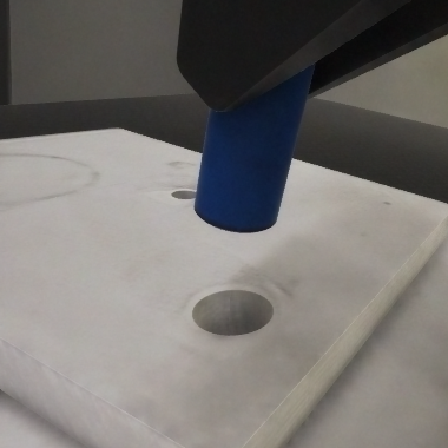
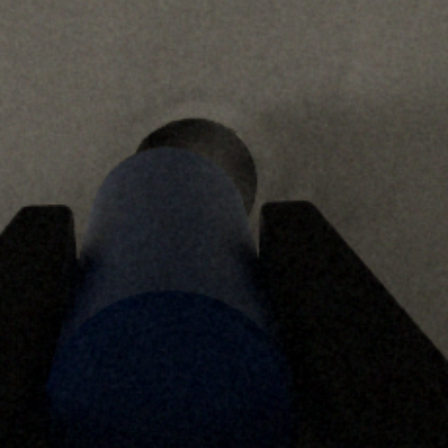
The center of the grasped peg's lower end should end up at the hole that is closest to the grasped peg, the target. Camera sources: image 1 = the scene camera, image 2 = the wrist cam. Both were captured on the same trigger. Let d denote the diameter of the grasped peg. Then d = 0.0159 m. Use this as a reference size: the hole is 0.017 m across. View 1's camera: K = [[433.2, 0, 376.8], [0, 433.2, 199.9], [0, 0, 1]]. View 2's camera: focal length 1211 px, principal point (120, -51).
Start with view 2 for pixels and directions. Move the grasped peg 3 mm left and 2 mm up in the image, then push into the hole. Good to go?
Not yet. That move goes the wrong way. Swing the grasped peg's rear end 8 degrees up in the image, pivoting on its leading end. Shift the grasped peg 3 mm right and 2 mm up in the image. Then guide it straight in.
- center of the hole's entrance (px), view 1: (234, 310)
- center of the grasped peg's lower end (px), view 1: (236, 213)
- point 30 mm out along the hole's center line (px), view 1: (242, 185)
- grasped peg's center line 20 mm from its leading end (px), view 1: (256, 117)
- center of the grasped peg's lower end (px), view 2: (168, 223)
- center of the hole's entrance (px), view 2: (194, 189)
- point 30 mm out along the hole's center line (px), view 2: (201, 211)
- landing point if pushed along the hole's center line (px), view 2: (168, 202)
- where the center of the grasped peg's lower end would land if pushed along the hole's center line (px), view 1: (229, 320)
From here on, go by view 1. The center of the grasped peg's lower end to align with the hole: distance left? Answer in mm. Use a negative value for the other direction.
-1
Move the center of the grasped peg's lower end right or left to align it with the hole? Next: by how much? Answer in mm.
right, 1 mm
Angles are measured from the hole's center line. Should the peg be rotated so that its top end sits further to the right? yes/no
no
